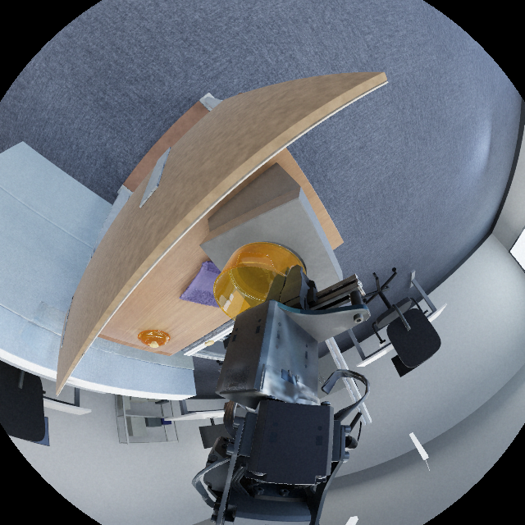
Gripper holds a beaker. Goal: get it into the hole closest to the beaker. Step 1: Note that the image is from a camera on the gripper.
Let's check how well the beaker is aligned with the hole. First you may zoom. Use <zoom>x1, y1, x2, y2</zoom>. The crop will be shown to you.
<zoom>200, 160, 350, 310</zoom>
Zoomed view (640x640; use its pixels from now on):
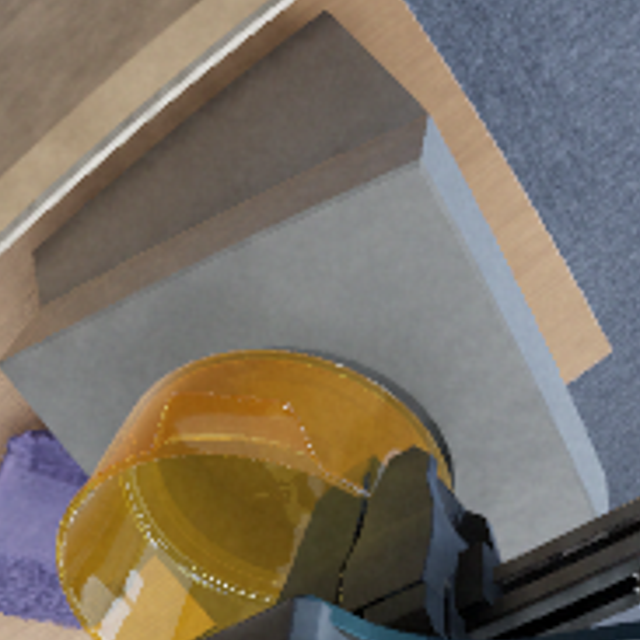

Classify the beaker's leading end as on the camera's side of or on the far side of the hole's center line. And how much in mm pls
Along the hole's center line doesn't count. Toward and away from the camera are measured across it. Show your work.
Leading end at (283, 490), hole at (301, 475)
Gap along the axis ≈ 26.8 mm
Pushed straight in, it lands at (304, 421)
Its miss has a component of 52.4 px towards the camera
Scale that way ≈ 2.84 px/mm
Offset = 52.4 / 2.84 = 18.5 mm
Final answer: 18.5 mm to the camera's side

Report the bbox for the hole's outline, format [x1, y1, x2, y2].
[157, 347, 453, 579]

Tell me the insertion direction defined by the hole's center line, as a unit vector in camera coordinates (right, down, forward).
[0.21, -0.62, 0.76]

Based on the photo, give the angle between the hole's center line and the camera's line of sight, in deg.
43

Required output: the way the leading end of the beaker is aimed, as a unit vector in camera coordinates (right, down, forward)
[0.21, -0.59, 0.78]
